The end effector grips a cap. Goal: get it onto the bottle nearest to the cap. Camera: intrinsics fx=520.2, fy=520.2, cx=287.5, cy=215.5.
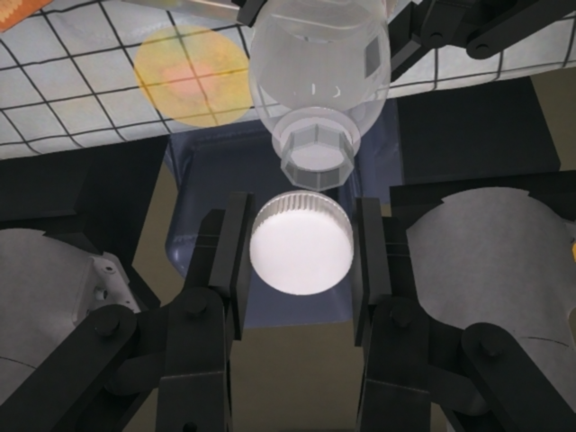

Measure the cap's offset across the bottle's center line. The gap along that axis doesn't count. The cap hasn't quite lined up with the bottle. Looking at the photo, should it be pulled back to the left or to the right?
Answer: It should be pulled back to the right.
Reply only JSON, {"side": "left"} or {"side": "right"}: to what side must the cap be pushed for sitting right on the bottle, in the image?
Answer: {"side": "right"}
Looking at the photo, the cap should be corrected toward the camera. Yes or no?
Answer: No
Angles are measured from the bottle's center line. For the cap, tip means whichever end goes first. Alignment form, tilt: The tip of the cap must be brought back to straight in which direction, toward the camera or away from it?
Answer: The tip must be brought back 21° toward the camera.
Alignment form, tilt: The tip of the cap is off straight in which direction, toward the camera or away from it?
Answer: The tip is off straight by 21° away from the camera.
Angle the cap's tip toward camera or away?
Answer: toward
